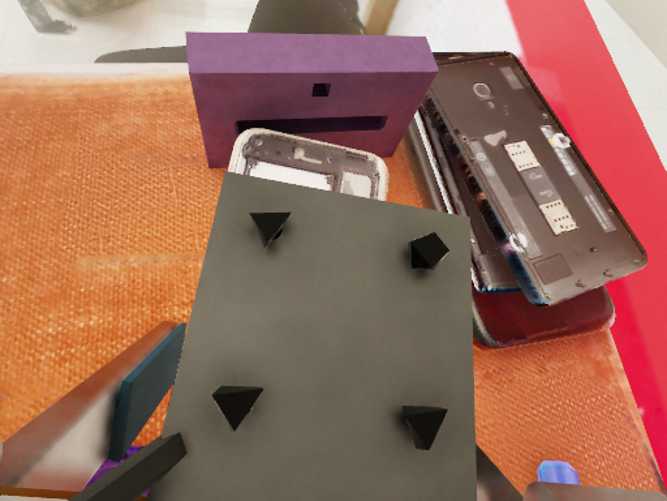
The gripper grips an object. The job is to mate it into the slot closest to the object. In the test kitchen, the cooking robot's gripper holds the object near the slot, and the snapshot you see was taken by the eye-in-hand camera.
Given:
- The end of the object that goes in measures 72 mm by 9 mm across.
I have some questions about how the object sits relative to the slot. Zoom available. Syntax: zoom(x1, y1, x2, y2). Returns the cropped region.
zoom(160, 0, 420, 260)
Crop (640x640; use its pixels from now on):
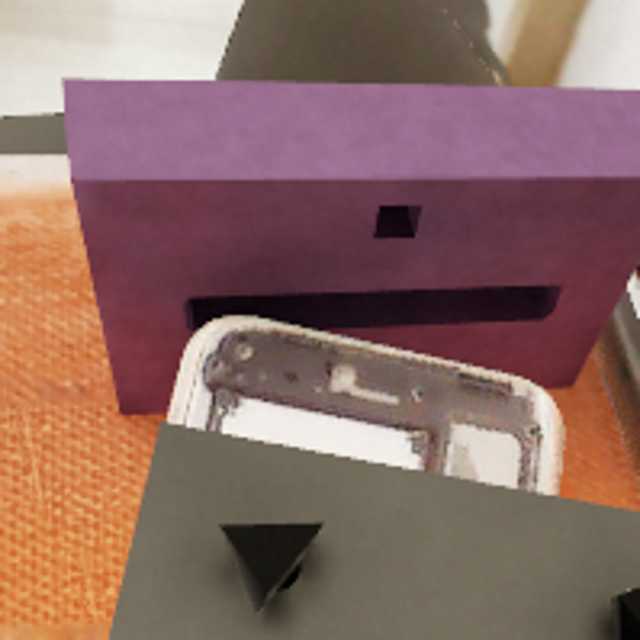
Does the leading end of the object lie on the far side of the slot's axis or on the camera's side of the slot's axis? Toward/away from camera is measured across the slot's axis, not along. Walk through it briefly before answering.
Leading end at (385, 355), slot at (380, 309)
Gap along the axis ≈ 9.2 mm
Pushed straight in, it lands at (376, 316)
Its miss has a component of 6.3 px away from the camera
Scale that way ≈ 3.32 px/mm
Offset = 6.3 / 3.32 = 1.9 mm
=> far side
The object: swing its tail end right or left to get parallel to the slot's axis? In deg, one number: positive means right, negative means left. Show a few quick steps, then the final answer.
Leading end at (385, 355)
10 mm back along its center line: (377, 400)
If it were straight, that would be at (394, 399)
The difference has a component of 17.0 px left
At about 5.3 px/mm, that's 17.0 / 5.3 = 3.2 mm
Its tail end leans asin(3.2 / 10) = 19° that way, so its leading end points right
=> 19
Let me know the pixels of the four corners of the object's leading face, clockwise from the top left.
(226, 305), (543, 377), (530, 401), (226, 333)
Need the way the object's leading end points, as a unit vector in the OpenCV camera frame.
[0.13, -0.94, 0.32]
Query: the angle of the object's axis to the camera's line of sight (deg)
56
